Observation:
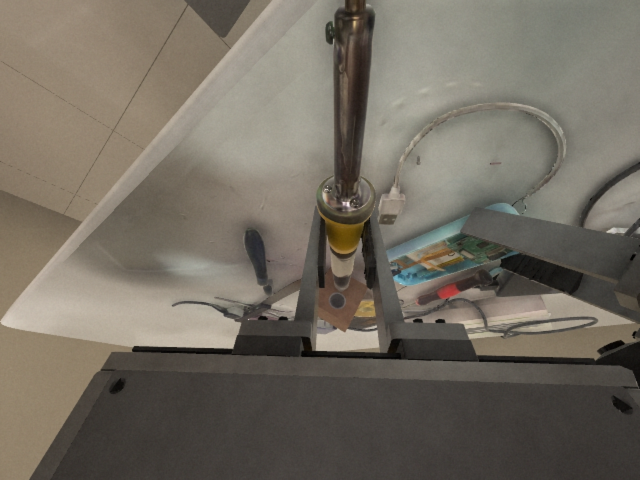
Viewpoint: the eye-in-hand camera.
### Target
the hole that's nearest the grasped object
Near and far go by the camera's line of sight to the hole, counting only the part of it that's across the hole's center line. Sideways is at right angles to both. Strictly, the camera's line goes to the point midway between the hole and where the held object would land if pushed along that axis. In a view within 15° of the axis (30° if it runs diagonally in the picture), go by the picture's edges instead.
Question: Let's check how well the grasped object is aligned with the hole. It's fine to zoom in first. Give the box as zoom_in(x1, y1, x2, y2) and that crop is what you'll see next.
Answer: zoom_in(270, 260, 370, 360)
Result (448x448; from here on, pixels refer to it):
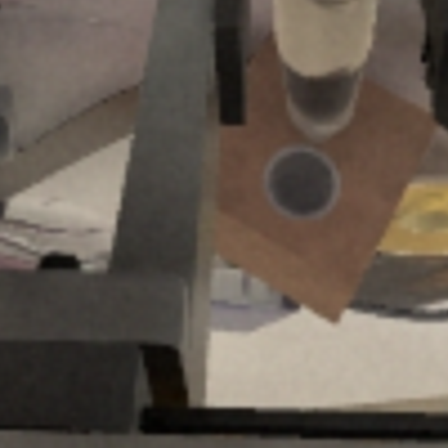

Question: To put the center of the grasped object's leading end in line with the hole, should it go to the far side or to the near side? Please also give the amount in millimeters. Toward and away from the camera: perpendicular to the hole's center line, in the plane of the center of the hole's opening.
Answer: near side, 8.5 mm

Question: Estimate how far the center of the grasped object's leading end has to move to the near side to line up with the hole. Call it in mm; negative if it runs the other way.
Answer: +8.5

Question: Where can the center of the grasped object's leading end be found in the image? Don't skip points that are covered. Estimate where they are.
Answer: (319, 129)

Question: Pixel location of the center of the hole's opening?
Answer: (301, 182)

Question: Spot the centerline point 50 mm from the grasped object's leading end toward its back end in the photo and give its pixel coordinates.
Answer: (323, 23)

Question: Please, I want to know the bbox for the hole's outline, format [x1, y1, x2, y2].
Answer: [269, 151, 333, 214]

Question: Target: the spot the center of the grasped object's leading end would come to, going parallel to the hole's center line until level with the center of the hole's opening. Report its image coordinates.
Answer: (312, 147)

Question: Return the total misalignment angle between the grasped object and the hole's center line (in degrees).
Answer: 6.5°
